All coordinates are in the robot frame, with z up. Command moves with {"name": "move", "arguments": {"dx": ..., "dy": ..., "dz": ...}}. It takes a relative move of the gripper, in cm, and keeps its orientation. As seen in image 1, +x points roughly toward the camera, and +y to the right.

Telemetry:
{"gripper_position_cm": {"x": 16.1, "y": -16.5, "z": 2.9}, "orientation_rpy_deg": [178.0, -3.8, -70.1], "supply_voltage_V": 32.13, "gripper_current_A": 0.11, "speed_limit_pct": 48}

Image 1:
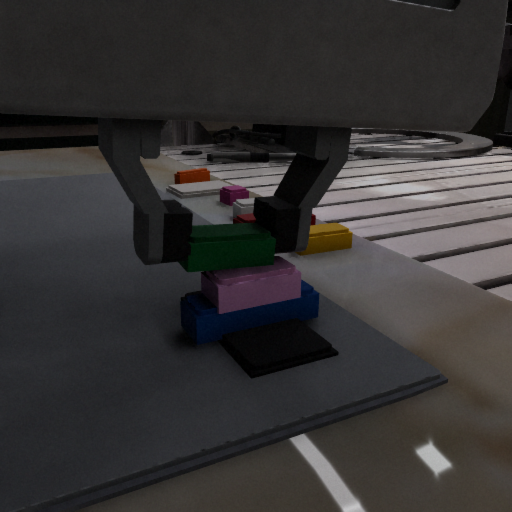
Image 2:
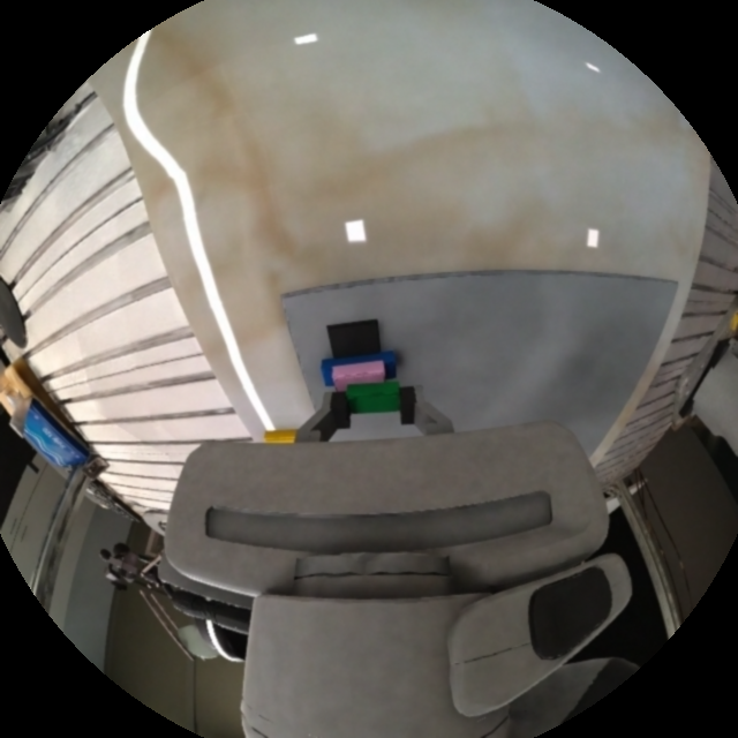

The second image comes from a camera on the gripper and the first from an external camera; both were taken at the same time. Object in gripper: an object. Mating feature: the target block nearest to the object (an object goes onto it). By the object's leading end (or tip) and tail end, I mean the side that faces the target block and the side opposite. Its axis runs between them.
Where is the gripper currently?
{"x": 16.1, "y": -16.5, "z": 2.9}
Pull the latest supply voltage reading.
32.13 V
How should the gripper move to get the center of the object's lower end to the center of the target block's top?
{"name": "move", "arguments": {"dx": 0.3, "dy": 0.9, "dz": -0.1}}
